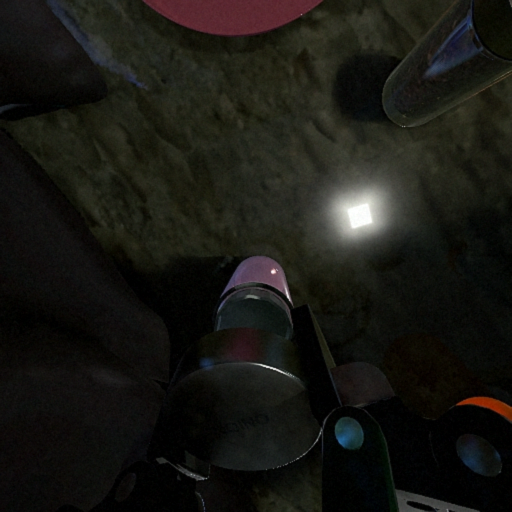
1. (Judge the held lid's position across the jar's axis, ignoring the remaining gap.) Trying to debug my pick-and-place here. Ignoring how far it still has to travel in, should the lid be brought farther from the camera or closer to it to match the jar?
Farther
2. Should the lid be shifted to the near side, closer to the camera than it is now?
No
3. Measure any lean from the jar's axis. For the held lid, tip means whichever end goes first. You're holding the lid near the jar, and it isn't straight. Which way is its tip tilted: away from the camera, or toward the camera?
toward
